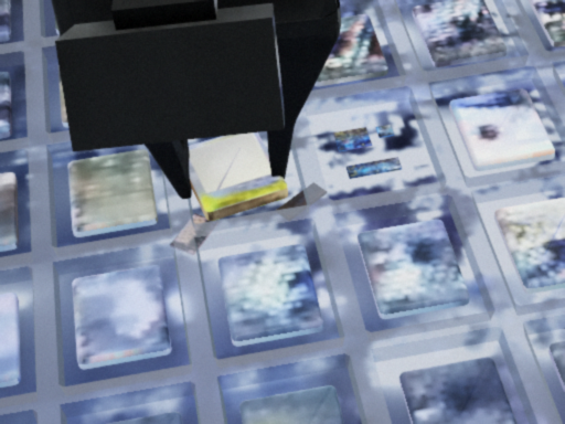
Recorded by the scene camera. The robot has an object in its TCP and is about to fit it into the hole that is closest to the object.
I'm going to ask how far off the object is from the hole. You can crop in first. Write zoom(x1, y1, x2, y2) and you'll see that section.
zoom(140, 90, 400, 350)
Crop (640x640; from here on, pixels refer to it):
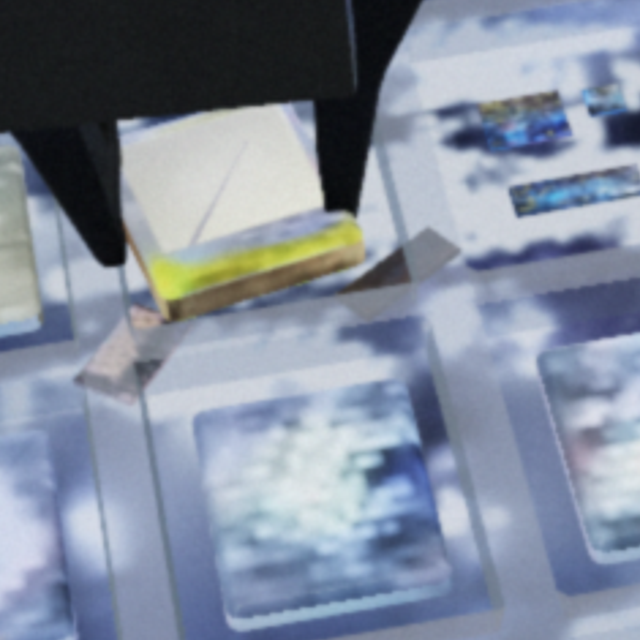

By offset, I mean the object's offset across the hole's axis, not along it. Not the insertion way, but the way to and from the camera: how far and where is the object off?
8 mm too close to the camera

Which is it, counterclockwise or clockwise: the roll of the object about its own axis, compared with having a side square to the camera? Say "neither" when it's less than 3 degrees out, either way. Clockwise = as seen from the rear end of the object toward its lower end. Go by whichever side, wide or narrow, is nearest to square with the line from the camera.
counterclockwise

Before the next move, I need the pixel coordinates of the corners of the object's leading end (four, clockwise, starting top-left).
(93, 172), (285, 115), (370, 266), (167, 329)

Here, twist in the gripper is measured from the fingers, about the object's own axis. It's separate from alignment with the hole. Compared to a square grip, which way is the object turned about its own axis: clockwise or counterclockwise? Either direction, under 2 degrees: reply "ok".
counterclockwise

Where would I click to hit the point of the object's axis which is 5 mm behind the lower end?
(224, 188)

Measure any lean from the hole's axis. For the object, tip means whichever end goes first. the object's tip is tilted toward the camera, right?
yes

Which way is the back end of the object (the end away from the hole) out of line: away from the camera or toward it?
Away from the camera

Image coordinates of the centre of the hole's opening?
(247, 178)

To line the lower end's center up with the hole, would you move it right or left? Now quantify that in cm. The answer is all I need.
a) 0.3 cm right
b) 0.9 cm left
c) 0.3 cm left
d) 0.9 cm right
a

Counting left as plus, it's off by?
3 mm

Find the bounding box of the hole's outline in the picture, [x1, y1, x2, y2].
[87, 38, 420, 331]

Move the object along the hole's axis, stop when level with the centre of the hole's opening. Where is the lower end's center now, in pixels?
(229, 226)

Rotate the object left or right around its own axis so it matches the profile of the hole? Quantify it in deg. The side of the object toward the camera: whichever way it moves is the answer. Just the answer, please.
11 degrees left

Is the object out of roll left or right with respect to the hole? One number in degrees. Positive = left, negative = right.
-11
